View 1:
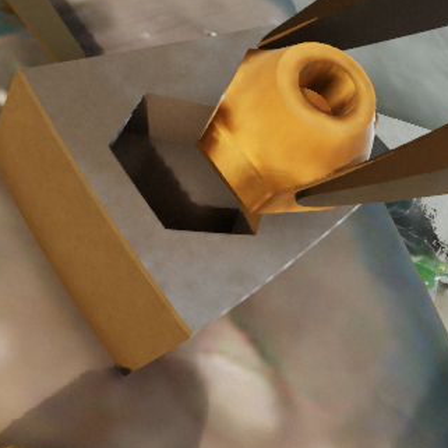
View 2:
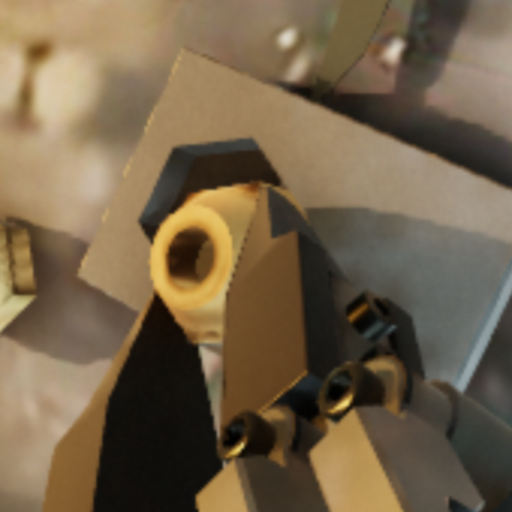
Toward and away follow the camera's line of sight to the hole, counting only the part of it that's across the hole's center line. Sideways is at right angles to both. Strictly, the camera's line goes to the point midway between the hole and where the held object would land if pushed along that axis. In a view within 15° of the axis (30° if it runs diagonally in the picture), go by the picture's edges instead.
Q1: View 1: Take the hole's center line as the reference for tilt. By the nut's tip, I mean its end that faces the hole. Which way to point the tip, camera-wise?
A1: Toward the camera.
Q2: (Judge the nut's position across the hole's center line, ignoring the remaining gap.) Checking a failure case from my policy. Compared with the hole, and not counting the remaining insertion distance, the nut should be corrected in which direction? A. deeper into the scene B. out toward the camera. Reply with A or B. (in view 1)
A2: B
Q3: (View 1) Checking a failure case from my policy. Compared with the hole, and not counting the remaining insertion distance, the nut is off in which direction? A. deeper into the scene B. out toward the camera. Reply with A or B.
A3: A
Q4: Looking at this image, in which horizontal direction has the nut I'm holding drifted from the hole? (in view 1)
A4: To the right.
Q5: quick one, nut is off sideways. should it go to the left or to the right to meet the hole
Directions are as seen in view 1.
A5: to the left
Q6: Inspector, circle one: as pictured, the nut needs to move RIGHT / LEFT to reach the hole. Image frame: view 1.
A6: Left
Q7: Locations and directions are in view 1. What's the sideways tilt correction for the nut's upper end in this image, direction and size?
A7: Right, 2°
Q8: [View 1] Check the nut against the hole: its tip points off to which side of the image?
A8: Right
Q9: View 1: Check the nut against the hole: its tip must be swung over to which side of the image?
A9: Left
